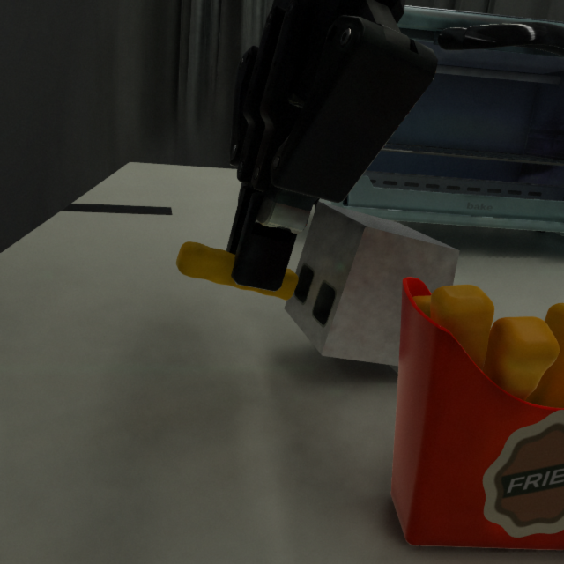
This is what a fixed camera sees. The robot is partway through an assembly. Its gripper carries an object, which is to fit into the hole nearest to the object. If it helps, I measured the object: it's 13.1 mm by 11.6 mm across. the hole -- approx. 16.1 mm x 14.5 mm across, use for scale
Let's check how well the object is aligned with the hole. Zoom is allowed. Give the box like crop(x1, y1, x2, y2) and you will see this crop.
crop(170, 200, 340, 370)
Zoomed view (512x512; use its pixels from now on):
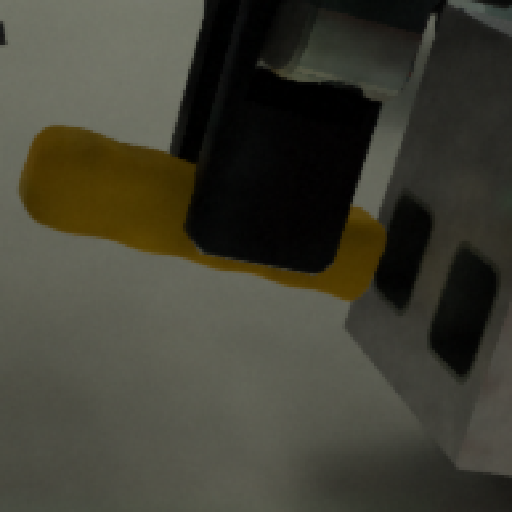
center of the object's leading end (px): (370, 257)
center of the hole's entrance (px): (402, 251)
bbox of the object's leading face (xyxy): [345, 210, 396, 306]
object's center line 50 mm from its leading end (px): (45, 171)
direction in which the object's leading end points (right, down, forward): [0.88, 0.23, 0.41]
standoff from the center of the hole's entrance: 8.2 mm
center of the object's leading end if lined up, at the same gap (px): (354, 241)
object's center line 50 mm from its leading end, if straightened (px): (37, 194)
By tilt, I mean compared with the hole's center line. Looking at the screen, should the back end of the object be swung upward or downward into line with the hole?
downward
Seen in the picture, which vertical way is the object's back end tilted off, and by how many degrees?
Up, 3.6°
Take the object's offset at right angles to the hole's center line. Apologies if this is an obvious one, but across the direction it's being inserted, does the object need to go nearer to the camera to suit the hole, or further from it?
further
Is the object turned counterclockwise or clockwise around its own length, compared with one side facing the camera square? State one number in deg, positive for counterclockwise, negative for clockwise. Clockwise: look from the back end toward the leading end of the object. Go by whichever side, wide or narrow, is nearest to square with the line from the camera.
-14.9
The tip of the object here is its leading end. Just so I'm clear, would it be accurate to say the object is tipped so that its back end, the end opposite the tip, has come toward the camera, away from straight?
Yes
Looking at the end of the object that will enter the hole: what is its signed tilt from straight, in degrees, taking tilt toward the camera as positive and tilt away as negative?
-1.8°
